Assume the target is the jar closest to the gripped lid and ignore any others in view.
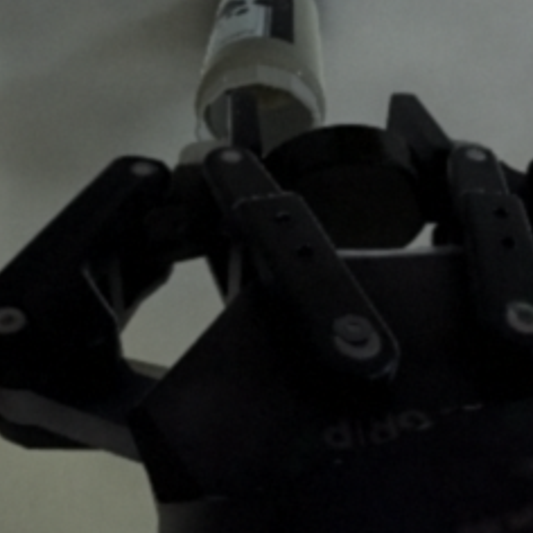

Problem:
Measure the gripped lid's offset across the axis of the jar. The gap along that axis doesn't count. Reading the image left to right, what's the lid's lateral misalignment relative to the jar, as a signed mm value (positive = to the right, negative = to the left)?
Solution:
+21.9 mm
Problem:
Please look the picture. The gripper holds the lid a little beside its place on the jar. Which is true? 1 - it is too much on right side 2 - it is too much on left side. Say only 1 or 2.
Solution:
1
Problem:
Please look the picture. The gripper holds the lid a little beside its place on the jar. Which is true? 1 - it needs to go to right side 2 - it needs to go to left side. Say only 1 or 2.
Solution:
2
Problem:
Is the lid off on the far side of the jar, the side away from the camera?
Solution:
No
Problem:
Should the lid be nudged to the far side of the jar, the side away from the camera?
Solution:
Yes
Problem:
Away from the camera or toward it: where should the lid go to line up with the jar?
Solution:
Away from it
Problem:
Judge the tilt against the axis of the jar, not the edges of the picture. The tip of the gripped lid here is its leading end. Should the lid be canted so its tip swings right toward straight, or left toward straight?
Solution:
Right
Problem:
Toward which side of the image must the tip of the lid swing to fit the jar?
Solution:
Right
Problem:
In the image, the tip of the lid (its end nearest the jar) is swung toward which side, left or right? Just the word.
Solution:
left
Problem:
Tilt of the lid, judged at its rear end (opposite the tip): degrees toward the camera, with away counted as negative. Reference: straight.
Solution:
-9°
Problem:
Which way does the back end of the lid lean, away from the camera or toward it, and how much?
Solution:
Away from the camera, 9 degrees.
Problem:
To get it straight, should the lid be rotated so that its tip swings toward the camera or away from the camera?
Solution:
Away from the camera
